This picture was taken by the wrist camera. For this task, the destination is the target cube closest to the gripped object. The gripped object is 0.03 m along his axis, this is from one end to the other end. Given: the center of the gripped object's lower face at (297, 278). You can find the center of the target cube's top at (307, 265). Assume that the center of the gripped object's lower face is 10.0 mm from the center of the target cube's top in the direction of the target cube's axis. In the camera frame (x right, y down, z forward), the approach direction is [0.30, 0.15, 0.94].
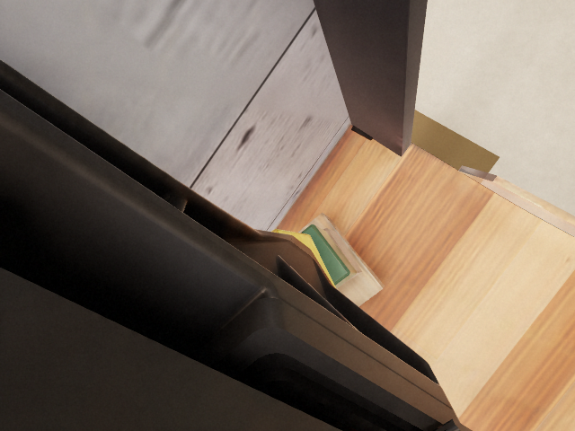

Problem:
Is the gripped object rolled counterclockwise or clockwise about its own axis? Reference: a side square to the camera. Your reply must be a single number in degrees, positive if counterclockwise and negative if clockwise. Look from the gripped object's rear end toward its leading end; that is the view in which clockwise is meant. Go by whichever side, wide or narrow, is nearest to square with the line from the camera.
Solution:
22
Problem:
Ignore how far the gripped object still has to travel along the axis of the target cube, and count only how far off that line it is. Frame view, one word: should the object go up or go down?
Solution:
up
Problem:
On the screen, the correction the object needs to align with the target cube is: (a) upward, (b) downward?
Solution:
(a) upward
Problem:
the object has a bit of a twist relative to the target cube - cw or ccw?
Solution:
cw
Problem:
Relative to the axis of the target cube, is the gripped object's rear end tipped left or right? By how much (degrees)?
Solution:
11° left
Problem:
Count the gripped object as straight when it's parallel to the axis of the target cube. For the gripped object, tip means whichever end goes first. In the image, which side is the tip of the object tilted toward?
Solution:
Right
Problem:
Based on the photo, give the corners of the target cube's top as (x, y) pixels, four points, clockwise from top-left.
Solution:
(267, 258), (312, 222), (351, 273), (302, 310)
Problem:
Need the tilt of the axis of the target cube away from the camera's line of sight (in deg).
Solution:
14
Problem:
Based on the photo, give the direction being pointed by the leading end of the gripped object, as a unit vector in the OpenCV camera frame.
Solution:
[0.48, 0.12, 0.87]
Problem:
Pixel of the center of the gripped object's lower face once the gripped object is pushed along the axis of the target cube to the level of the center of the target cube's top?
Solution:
(303, 277)
